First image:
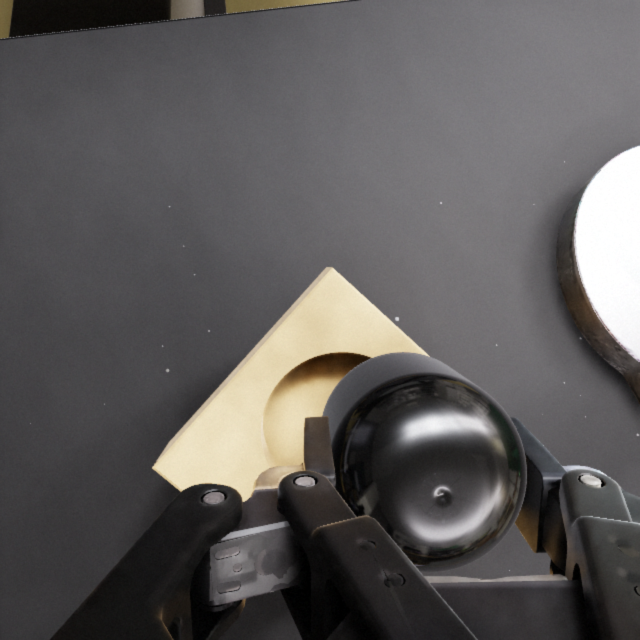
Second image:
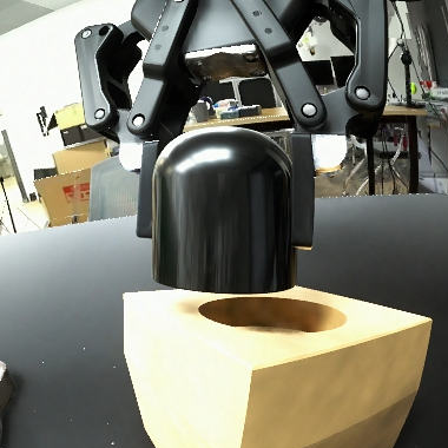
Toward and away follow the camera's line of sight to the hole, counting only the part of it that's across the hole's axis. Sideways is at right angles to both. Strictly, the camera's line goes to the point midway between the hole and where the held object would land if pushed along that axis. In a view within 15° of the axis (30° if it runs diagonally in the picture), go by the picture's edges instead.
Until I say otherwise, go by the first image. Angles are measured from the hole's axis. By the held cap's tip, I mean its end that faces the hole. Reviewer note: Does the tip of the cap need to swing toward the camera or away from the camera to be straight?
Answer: The tip needs to swing 2.2° toward the camera.

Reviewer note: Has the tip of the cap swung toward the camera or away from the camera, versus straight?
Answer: The tip has swung 2.2° away from the camera.

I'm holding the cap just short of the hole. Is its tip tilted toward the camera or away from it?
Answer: Away from the camera.

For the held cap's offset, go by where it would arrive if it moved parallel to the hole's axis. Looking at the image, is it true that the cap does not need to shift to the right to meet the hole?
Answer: Yes
